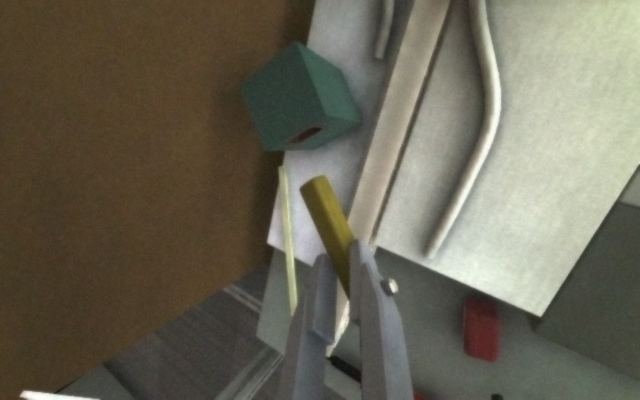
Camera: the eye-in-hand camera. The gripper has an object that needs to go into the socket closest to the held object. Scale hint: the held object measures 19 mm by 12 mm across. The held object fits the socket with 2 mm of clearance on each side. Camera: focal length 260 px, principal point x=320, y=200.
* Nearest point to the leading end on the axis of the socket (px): x=321, y=177
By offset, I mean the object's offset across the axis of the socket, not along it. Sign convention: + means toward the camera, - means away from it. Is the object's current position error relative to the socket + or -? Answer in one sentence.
The error is +.
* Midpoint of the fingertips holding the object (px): x=343, y=253
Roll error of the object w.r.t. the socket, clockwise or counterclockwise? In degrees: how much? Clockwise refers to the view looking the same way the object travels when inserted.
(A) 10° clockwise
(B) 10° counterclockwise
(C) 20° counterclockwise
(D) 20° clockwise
C
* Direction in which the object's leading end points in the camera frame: [-0.41, -0.91, 0.07]
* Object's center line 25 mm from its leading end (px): x=327, y=216
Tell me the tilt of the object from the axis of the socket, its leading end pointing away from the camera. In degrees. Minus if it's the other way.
4
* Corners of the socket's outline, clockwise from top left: x=285, y=143, x=312, y=126, x=324, y=128, x=298, y=143
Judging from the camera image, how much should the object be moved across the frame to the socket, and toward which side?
7.2 mm toward the right
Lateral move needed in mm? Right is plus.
7.2 mm
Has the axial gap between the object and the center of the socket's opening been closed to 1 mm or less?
No
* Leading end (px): x=311, y=180
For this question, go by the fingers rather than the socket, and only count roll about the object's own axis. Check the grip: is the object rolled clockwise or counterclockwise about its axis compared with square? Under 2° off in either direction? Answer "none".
Counterclockwise
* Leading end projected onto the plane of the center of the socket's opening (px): x=293, y=136
